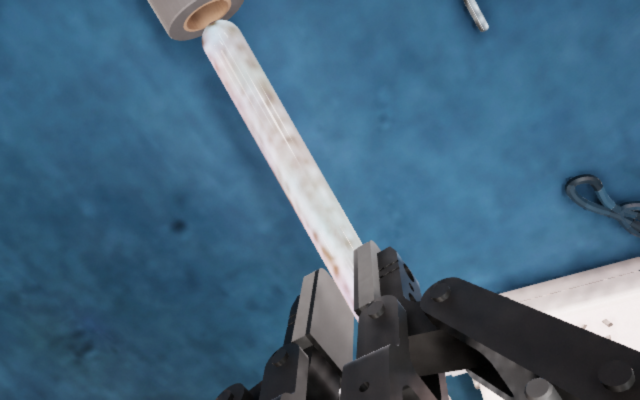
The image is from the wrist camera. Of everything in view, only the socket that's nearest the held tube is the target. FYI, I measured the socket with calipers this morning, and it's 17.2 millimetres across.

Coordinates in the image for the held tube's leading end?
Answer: (212, 24)
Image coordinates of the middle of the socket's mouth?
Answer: (207, 15)
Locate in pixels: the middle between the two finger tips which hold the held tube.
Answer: (353, 289)
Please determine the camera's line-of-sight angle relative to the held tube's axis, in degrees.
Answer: 65
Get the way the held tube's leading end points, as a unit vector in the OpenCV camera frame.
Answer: [-0.49, -0.87, 0.06]
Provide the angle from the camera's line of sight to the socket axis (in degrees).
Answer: 69
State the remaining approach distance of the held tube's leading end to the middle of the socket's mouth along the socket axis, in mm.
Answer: 2.6 mm
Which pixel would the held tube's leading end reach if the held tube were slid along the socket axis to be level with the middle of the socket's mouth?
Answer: (209, 17)
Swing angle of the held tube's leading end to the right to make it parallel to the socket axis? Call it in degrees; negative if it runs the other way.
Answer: -1
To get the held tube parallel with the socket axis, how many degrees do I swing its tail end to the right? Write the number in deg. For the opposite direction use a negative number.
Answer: 1
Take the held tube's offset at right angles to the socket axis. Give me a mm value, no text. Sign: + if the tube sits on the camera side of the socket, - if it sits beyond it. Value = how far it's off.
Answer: -2.8
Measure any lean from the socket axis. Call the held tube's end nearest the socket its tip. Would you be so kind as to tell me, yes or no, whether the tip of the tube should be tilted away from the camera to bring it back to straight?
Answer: No
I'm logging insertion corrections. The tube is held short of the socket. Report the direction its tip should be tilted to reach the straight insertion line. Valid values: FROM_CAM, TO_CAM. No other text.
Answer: TO_CAM
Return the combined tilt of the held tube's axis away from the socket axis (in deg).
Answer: 5
